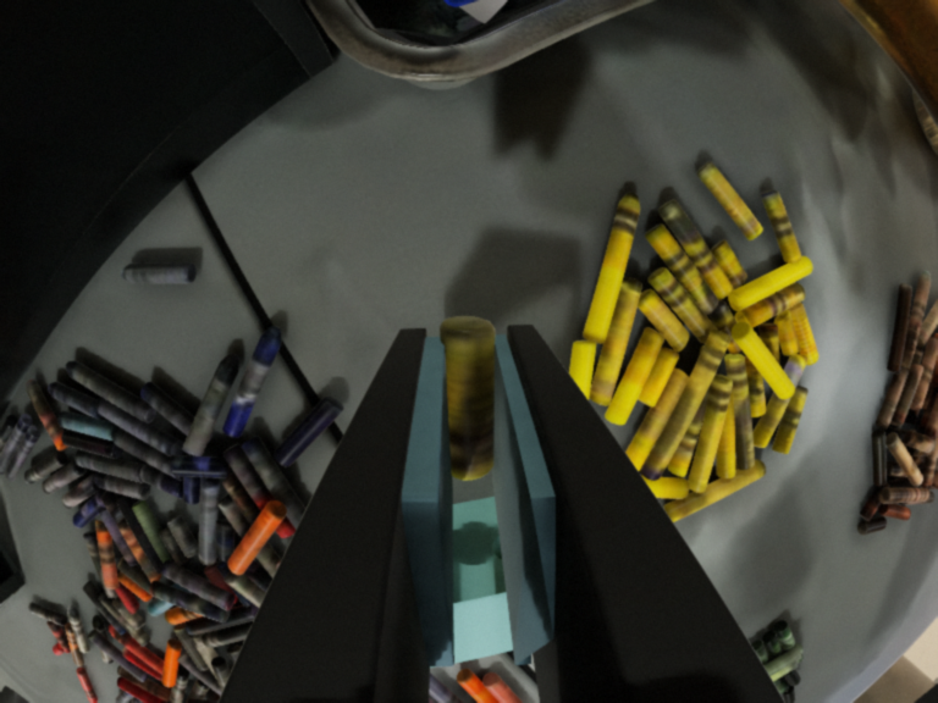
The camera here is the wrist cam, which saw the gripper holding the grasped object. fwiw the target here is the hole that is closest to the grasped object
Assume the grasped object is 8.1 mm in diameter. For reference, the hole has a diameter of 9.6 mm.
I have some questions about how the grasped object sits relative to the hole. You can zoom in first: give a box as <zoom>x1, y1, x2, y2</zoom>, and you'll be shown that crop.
<zoom>250, 223, 730, 703</zoom>
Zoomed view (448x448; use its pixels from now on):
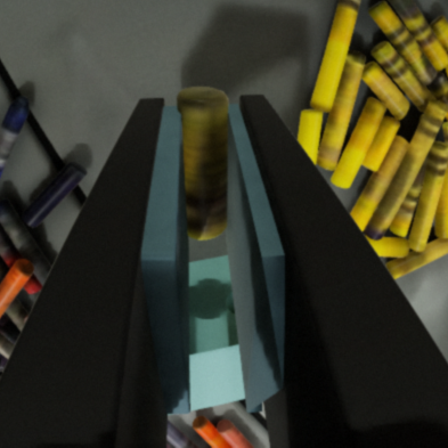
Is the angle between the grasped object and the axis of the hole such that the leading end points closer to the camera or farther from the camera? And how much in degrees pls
1 degree closer
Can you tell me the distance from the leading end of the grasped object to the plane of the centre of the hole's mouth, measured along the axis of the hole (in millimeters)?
29.2
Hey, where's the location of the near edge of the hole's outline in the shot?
(246, 316)
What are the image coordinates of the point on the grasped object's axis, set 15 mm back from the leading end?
(204, 161)
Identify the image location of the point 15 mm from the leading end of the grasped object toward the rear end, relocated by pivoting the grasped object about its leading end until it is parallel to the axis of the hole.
(201, 161)
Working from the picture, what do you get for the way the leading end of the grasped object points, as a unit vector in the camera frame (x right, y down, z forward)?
[0.01, 0.92, 0.38]
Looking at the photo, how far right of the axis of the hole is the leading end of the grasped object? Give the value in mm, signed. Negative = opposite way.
-8.2
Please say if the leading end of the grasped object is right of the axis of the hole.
No
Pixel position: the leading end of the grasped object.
(205, 231)
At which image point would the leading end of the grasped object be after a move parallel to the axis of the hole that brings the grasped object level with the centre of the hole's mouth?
(211, 327)
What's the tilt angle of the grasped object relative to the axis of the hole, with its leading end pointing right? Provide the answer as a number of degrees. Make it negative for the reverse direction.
-2
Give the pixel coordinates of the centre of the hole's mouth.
(245, 301)
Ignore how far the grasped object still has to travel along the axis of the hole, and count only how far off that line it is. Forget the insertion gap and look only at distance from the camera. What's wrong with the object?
Too close to the camera.
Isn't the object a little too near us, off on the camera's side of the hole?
Yes
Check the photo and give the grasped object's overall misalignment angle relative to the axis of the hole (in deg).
2
